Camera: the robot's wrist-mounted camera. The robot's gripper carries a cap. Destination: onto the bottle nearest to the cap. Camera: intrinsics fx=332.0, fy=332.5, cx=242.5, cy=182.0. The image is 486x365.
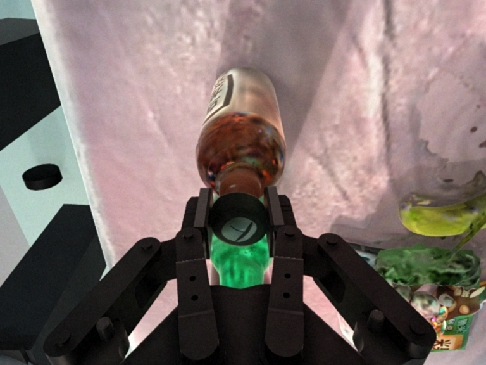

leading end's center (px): (238, 209)
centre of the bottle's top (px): (239, 198)
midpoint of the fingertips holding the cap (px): (238, 206)
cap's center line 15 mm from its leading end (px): (238, 229)
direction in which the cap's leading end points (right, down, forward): [-0.02, -0.64, 0.77]
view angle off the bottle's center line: 35.7 deg
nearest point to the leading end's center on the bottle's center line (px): (239, 209)
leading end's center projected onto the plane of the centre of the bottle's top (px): (238, 198)

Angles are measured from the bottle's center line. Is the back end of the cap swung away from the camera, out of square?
Yes

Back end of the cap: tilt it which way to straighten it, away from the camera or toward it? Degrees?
Toward the camera, 6.7°

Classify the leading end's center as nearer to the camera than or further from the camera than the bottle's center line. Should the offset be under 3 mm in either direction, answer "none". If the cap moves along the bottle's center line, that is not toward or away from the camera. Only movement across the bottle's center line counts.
none

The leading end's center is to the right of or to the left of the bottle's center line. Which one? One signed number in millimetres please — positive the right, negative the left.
-1
